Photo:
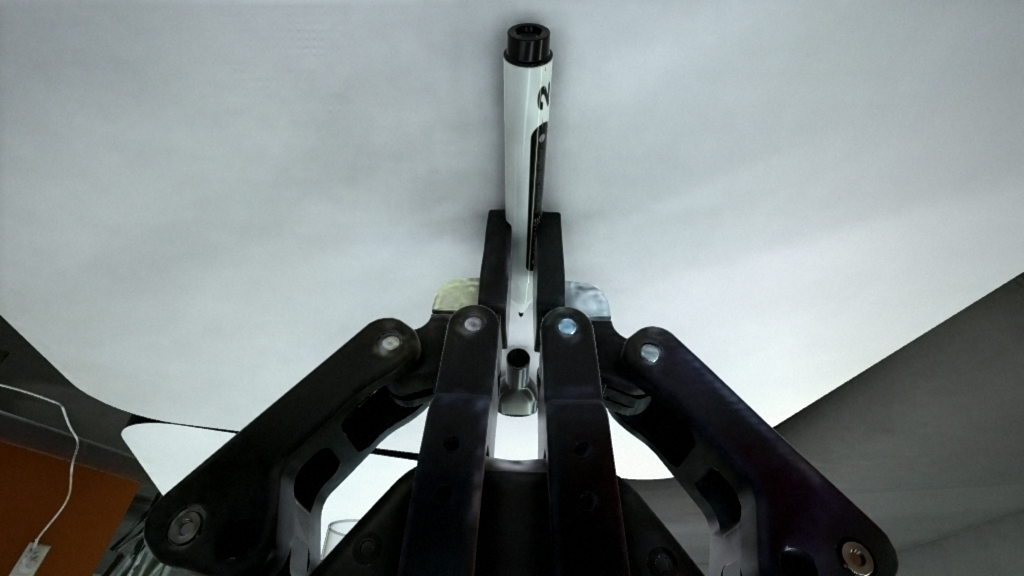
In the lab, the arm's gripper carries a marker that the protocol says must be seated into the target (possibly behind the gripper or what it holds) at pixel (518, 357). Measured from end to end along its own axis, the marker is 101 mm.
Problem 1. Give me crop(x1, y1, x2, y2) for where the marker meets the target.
crop(460, 270, 580, 390)
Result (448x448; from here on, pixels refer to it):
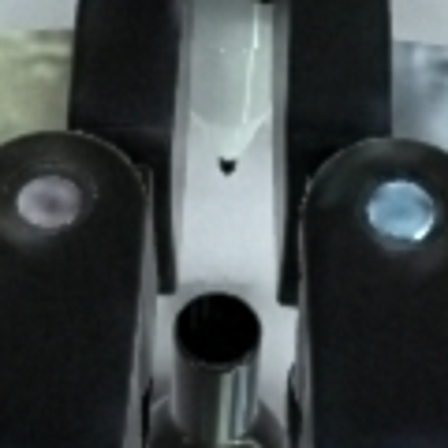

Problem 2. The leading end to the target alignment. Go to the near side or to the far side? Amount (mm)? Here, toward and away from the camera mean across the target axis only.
near side, 2 mm

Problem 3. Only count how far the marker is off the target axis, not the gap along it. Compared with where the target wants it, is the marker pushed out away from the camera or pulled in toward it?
Pushed out

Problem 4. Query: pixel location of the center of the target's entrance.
(217, 328)

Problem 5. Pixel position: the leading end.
(227, 178)

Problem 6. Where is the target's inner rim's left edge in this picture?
(178, 326)

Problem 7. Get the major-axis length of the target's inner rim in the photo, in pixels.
78 px

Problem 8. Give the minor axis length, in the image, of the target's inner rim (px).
67 px

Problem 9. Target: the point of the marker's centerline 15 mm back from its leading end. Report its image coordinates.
(229, 83)

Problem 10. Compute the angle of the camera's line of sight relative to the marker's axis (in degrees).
36°

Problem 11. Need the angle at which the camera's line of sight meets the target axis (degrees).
32°

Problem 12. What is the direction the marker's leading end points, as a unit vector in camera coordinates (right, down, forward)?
[0.00, 0.64, 0.77]

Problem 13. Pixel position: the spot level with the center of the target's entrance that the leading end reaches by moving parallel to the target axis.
(221, 313)
